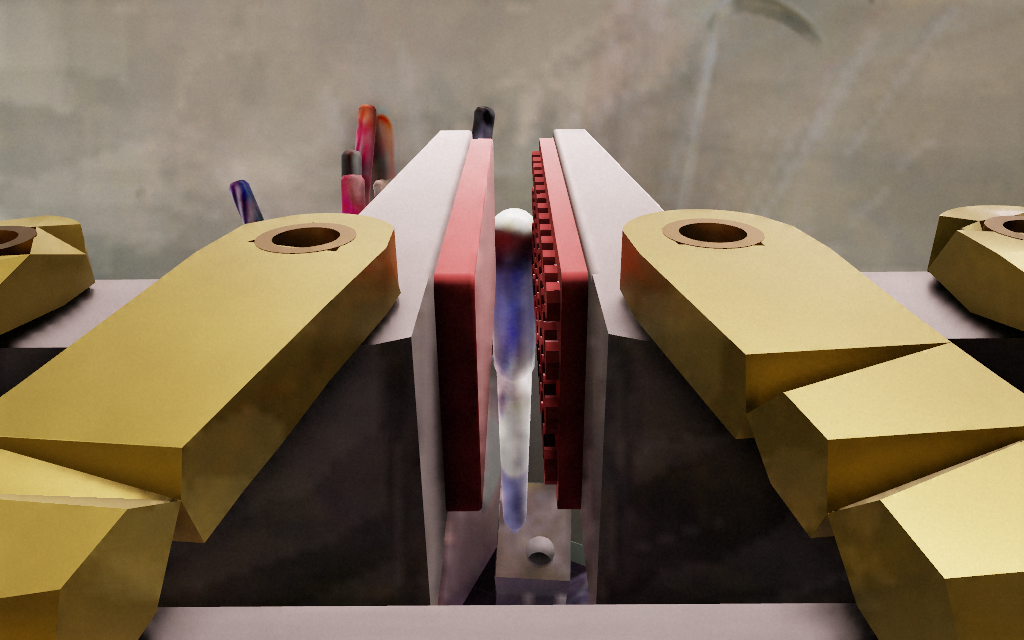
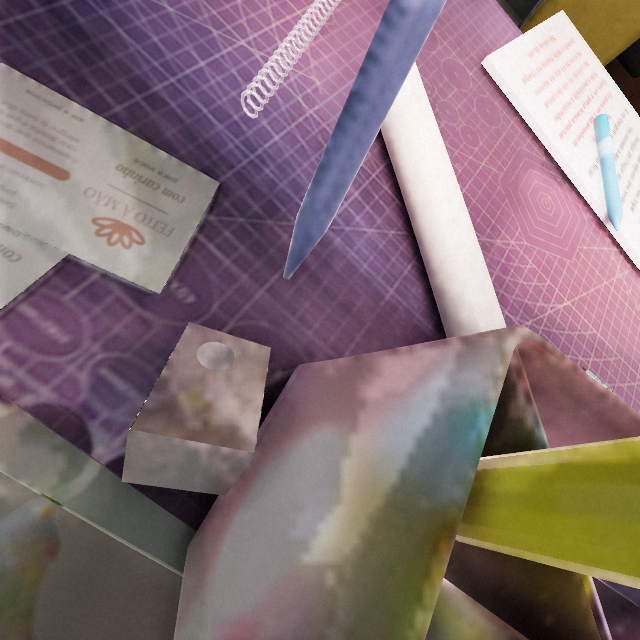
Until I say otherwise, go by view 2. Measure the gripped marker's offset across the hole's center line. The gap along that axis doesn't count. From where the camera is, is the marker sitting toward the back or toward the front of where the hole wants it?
back

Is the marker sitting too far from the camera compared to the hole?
Yes

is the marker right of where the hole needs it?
yes
